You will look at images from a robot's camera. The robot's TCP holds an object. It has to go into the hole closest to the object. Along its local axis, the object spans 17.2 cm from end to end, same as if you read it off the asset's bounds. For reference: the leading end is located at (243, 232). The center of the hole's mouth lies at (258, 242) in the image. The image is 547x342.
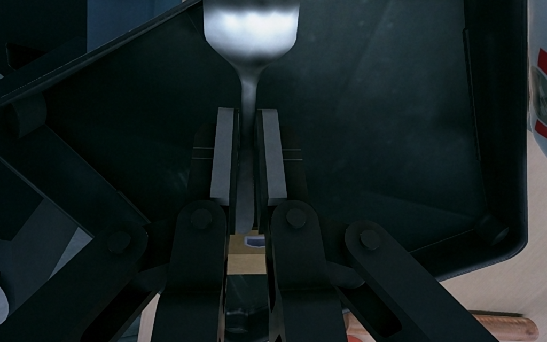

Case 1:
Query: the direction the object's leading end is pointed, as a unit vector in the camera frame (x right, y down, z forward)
[-0.10, 0.57, 0.82]

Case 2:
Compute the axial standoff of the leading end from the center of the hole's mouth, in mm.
22.5

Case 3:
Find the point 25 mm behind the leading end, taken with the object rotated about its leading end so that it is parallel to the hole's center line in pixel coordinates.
(244, 213)

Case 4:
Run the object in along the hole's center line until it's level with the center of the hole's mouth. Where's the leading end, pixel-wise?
(241, 247)

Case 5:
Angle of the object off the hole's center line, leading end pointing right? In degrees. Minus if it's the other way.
+1

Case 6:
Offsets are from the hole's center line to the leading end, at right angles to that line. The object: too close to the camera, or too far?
Too close

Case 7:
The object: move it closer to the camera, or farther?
Farther

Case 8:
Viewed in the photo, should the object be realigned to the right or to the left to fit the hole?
Right

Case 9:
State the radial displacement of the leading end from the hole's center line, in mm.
11.4
